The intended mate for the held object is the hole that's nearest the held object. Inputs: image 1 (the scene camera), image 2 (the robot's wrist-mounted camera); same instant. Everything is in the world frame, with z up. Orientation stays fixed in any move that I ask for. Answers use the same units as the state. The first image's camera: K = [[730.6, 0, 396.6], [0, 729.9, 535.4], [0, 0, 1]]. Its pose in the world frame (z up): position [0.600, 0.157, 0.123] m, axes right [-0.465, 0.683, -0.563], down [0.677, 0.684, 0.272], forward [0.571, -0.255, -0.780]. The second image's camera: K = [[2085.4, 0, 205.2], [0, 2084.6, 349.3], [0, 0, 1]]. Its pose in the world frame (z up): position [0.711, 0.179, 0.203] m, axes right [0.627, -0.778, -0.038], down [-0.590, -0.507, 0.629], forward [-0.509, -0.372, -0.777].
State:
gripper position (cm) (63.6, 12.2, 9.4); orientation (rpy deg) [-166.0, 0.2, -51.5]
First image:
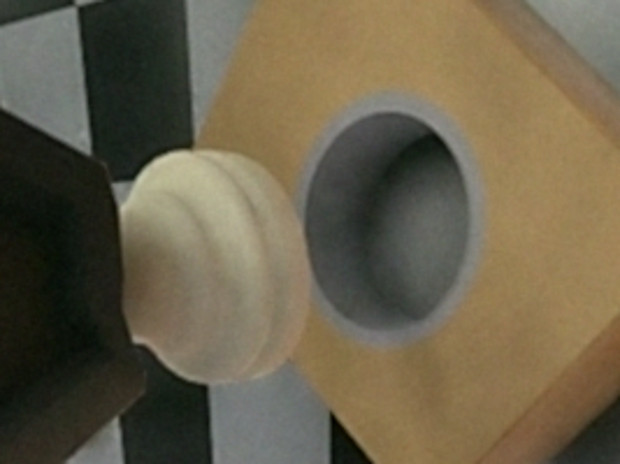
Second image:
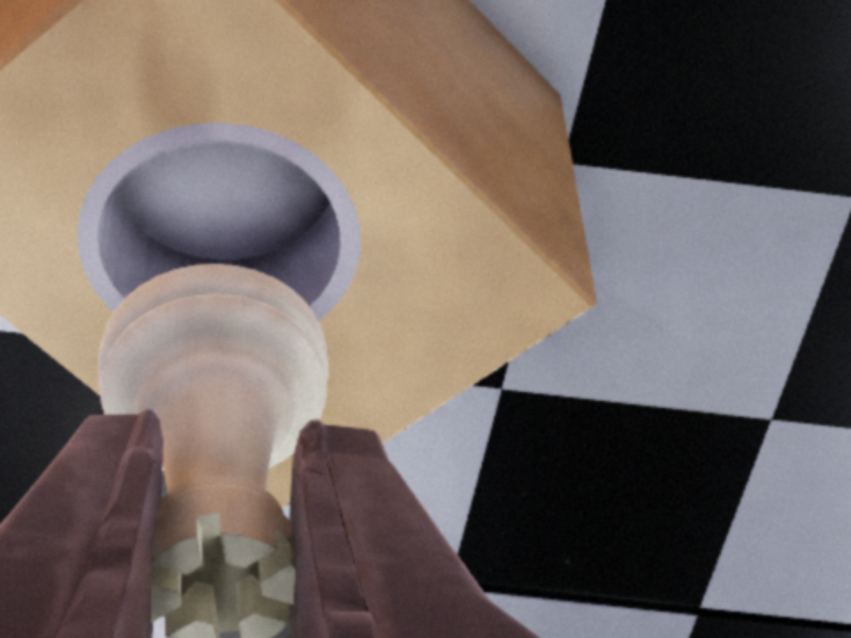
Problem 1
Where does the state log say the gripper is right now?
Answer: (63.6, 12.2, 9.4)

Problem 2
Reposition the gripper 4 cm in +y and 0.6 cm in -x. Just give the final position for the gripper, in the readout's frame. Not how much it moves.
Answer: (63.0, 16.2, 9.4)
